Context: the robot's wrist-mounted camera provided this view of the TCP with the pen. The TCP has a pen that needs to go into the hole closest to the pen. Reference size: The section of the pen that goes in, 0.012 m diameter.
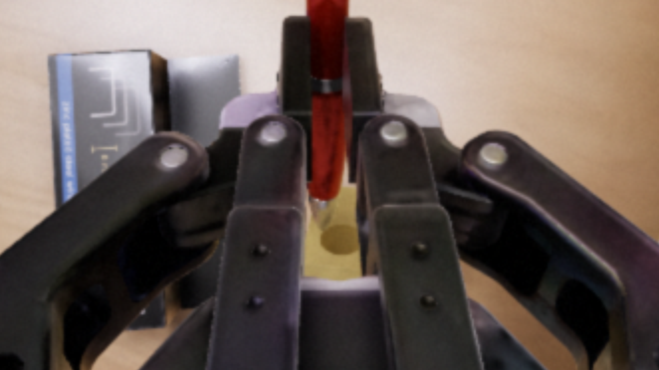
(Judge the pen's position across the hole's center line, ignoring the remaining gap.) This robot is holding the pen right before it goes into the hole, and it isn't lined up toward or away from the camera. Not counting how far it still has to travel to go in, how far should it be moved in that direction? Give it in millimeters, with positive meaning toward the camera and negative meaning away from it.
+2.7 mm
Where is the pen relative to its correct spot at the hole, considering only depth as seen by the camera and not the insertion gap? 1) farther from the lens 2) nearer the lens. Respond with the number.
1
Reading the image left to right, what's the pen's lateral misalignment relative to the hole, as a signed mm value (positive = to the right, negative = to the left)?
-5.7 mm
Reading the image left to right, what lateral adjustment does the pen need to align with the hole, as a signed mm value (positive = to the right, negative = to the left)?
+5.7 mm
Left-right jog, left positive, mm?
-5.7 mm
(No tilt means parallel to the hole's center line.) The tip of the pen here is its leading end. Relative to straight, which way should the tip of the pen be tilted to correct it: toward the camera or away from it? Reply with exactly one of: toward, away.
toward
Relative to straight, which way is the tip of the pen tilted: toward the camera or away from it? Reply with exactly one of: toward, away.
away
